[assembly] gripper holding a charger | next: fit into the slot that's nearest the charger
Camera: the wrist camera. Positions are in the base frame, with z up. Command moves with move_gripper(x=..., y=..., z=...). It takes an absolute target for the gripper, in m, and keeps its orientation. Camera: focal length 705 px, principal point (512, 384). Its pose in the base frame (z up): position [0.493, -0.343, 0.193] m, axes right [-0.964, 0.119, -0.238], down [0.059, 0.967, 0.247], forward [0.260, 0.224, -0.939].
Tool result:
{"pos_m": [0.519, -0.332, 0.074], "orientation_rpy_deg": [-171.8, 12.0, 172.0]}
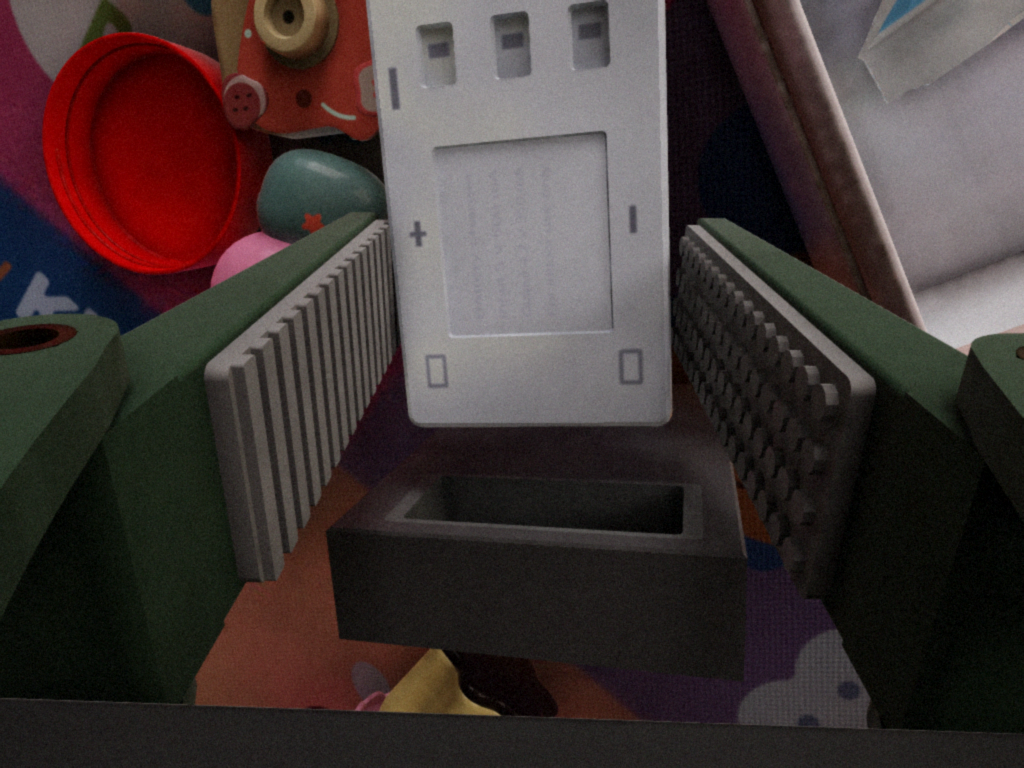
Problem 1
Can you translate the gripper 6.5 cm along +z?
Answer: move_gripper(x=0.519, y=-0.332, z=0.139)
